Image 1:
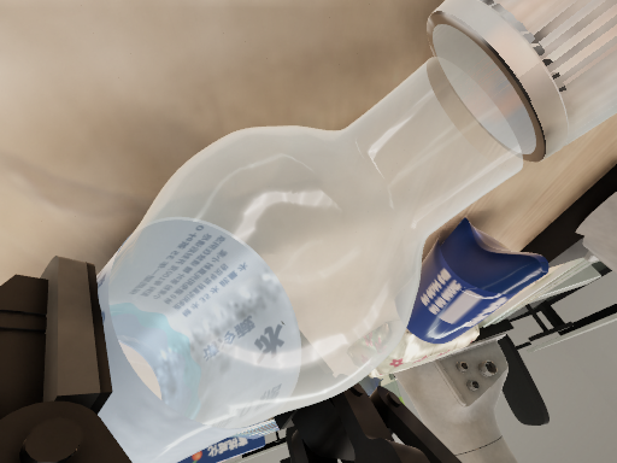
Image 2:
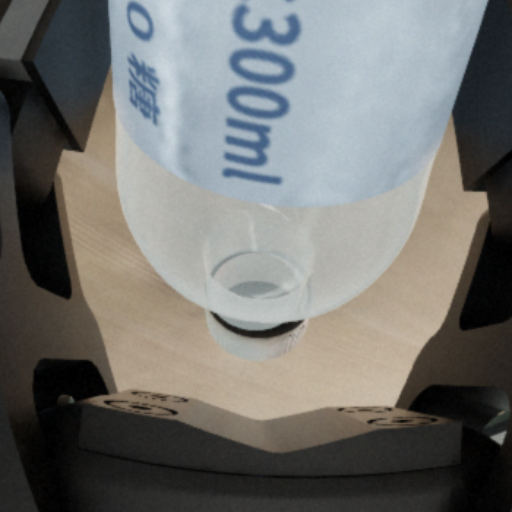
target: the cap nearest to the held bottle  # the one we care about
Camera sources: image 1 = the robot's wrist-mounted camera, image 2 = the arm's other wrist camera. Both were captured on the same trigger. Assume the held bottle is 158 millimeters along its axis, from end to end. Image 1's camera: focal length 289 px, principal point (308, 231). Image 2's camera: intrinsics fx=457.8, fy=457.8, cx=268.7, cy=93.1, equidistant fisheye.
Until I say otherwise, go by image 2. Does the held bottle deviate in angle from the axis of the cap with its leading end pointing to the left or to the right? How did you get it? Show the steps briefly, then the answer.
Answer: Leading end at (253, 289)
50 mm back along its center line: (272, 159)
If it were straight, that would be at (262, 151)
The difference has a component of 10.5 px to the right
At about 5.09 px/mm, that's 10.5 / 5.09 = 2.1 mm
Its back end leans asin(2.1 / 50) = 2° that way, so its leading end points to the left
Answer: Left
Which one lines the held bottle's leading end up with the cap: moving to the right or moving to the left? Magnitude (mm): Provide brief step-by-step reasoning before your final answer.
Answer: Leading end at (253, 289), cap at (259, 290)
Gap along the axis ≈ 3.3 mm
Pushed straight in, it lands at (253, 295)
Its miss has a component of 5.4 px to the left
Scale that way ≈ 3.58 px/mm
Offset = 5.4 / 3.58 = 1.5 mm
Answer: Right, 1.5 mm
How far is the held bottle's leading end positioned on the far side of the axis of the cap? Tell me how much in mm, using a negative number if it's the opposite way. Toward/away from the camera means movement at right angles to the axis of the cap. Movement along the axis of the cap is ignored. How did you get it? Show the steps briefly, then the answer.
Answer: Image 2: leading end at (253, 289), cap at (259, 290)
Image 1: leading end at (470, 117), cap at (480, 93)
Let g be the gap along the axis, d the offset away from image 2's camera, and s the offset to the right in image 2
s ≈ -1.5 mm
In image 2 it looks 0.2 mm out along the axis: 0.54 g + 0.84 d + 0.01 s = 0.2
In image 1 it looks 3.2 mm out along the axis: 0.97 g + 0.15 d - 0.19 s = 3.2
Solving: g = 3.3 mm, d = -1.9 mm
Answer: -1.9
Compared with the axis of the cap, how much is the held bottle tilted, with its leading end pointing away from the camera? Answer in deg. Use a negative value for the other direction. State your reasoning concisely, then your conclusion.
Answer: If it were straight, the held bottle would be seen about 33° from end-on
It's seen about 30° from end-on
Its back end leans 33 - 30 = 3° nearer to the camera, so its leading end points further from the camera
Answer: 3
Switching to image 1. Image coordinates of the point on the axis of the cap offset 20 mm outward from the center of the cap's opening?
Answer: (386, 166)
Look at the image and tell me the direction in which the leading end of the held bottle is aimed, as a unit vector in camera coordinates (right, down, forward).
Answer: [0.74, -0.58, -0.34]
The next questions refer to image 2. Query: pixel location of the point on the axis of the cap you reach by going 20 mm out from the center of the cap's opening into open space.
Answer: (262, 247)
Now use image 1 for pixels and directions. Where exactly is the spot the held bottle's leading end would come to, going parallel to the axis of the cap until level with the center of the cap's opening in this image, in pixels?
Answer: (488, 103)
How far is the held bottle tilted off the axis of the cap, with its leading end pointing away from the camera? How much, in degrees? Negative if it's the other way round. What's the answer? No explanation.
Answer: 3
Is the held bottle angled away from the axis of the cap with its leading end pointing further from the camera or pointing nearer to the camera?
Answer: Further
